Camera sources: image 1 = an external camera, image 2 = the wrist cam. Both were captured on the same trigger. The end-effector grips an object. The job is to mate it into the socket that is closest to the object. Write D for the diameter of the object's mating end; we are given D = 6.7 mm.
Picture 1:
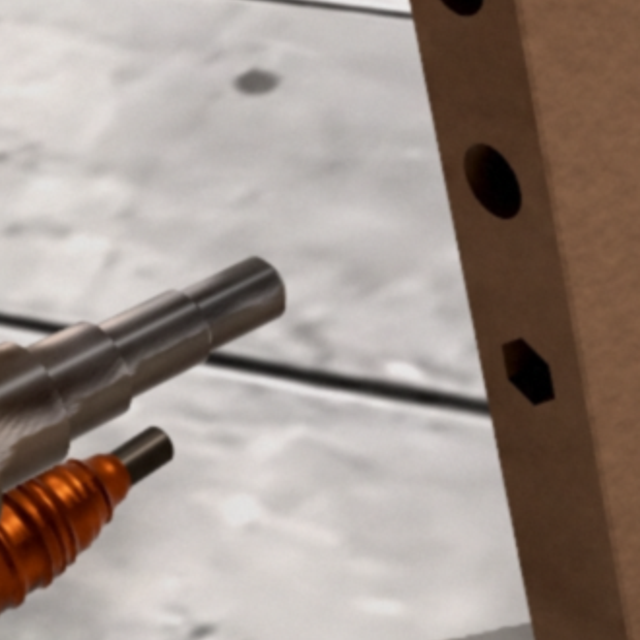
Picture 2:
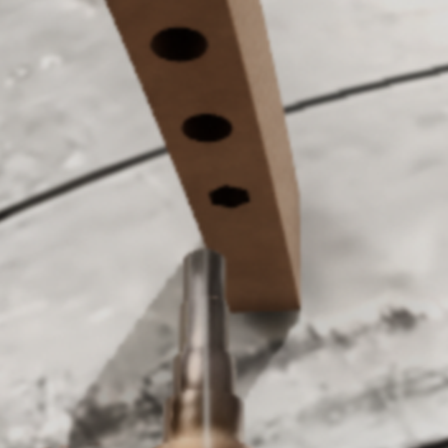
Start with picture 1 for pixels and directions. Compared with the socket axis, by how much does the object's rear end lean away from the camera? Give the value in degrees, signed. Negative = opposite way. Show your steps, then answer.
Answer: If it were straight, the object would be seen about 62° from end-on
It's seen about 58° from end-on
Its rear end leans 62 - 58 = 4° toward the camera, so its leading end points away from the camera
=> -4

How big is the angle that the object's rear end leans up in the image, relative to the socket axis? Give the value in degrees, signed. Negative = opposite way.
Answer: +3

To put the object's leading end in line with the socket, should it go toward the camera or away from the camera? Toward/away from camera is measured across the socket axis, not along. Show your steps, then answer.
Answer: Picture 1: leading end at (269, 284), socket at (492, 181)
Picture 2: leading end at (204, 256), socket at (207, 128)
Let g be the gap along the axis, d the offset away from picture 1's camera, and s the offset downward in picture 1
s ≈ -1.8 mm
In picture 1 it looks 20.8 mm out along the axis: 0.83 g + 0.55 d = 20.8
In picture 2 it looks 0.0 mm across the axis (right is positive): -0.73 d + 0.69 s = 0.0
Solving: g = 26.2 mm, d = -1.7 mm
=> away

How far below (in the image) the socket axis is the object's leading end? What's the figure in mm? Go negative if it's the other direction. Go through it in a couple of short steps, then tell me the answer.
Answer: Leading end at (269, 284), socket at (492, 181)
Gap along the axis ≈ 26.1 mm
Pushed straight in, it lands at (491, 158)
Its miss has a component of 20.2 px up in the image
Scale that way ≈ 10.95 px/mm
Offset = 20.2 / 10.95 = 1.8 mm
=> -1.8
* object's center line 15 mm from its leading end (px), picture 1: (128, 354)
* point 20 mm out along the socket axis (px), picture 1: (326, 277)
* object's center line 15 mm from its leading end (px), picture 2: (203, 344)
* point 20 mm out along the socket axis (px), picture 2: (204, 231)
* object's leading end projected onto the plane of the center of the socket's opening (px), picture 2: (207, 118)

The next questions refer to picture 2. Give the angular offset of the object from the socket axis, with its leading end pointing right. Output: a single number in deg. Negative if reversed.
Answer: -1

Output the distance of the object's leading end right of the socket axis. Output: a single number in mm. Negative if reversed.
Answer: 0.0
